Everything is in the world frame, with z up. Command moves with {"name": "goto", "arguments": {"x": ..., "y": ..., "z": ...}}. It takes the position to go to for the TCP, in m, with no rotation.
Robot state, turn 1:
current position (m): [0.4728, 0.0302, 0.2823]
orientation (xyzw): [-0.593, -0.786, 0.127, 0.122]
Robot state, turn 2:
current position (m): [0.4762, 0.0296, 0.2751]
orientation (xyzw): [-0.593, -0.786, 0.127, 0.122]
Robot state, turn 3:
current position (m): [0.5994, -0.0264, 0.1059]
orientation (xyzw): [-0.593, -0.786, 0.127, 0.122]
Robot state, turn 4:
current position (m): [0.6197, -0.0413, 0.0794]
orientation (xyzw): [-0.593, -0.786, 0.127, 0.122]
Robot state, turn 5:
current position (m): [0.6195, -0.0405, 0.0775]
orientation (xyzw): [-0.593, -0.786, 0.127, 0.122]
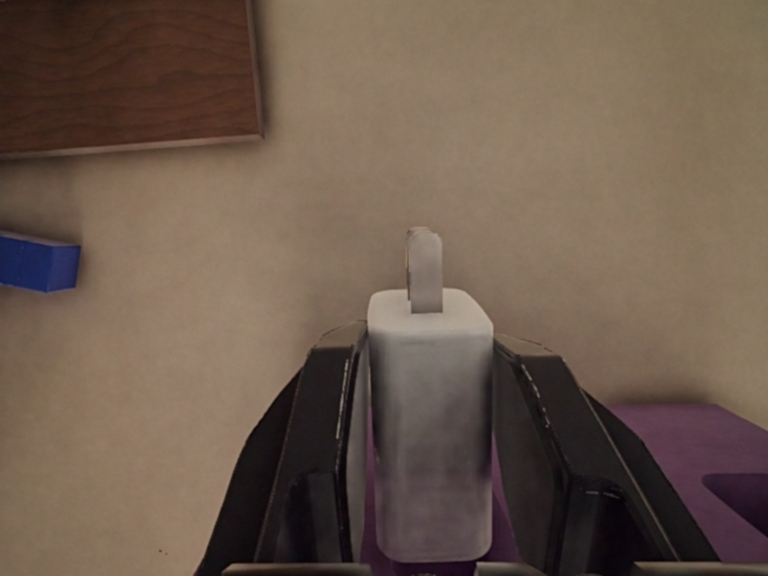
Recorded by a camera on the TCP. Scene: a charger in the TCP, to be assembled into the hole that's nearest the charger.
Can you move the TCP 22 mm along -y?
{"name": "goto", "arguments": {"x": 0.6195, "y": -0.0625, "z": 0.0775}}
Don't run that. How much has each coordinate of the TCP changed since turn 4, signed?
[-0.0002, 0.0008, -0.0019]
